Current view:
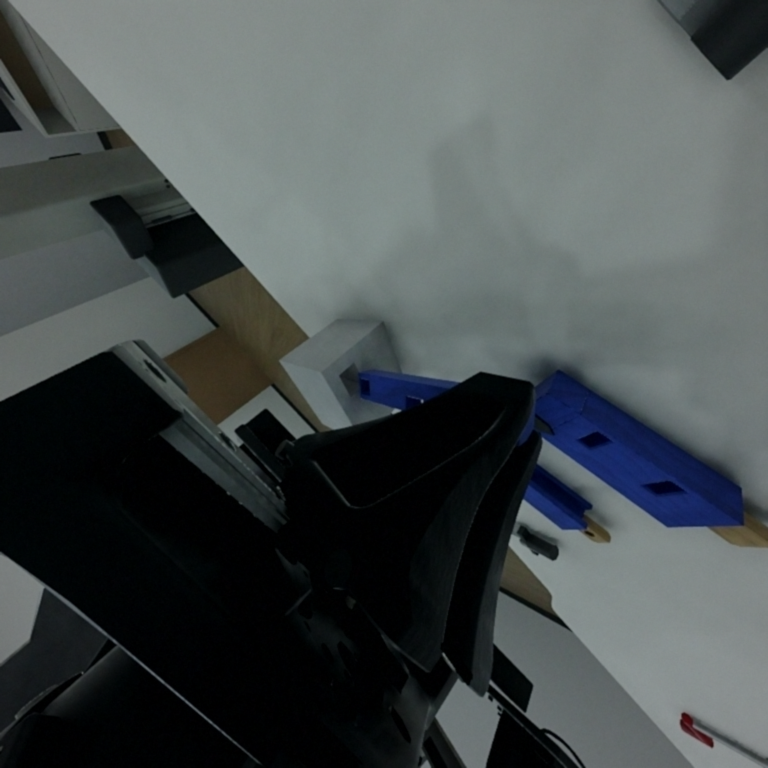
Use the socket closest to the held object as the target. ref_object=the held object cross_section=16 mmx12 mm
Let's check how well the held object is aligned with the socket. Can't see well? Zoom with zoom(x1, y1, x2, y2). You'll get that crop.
zoom(320, 310, 450, 440)
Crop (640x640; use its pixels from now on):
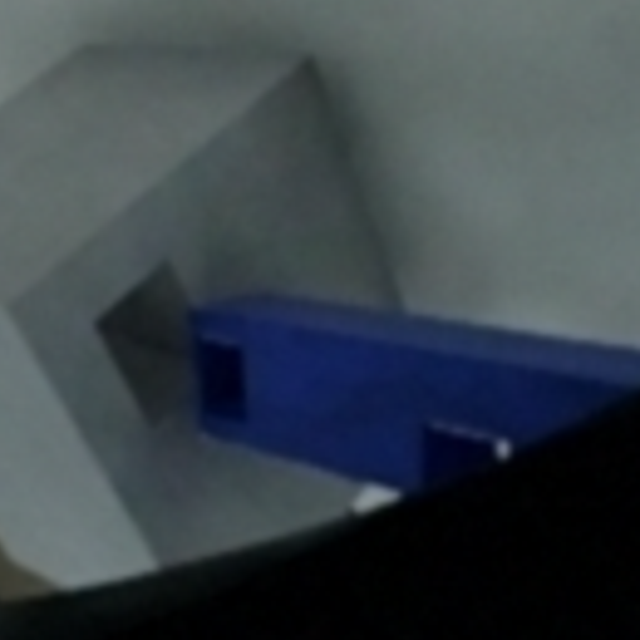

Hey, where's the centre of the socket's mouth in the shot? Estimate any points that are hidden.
(159, 344)

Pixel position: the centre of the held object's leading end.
(231, 361)

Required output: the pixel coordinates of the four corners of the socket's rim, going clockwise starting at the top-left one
(92, 323), (168, 256), (220, 364), (151, 431)

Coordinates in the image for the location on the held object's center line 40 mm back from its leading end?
(471, 415)

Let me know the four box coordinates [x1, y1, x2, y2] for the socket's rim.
[92, 256, 220, 431]

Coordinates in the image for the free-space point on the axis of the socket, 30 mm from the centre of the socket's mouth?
(341, 396)

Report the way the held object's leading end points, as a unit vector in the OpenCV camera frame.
[-0.65, -0.14, 0.75]

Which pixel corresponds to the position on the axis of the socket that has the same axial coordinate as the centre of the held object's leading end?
(179, 350)

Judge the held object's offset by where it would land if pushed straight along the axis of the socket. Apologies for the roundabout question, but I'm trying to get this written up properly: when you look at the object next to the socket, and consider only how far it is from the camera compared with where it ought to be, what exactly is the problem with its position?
It's too far from the camera

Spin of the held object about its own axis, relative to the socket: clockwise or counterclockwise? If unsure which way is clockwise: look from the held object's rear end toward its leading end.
Clockwise

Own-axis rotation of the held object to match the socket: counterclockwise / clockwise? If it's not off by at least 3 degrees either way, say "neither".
Counterclockwise

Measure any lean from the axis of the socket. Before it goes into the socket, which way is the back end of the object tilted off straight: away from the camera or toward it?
The back end is tilted 6.3° toward the camera.

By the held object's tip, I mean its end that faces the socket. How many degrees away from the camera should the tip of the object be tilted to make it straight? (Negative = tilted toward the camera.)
-6.3°
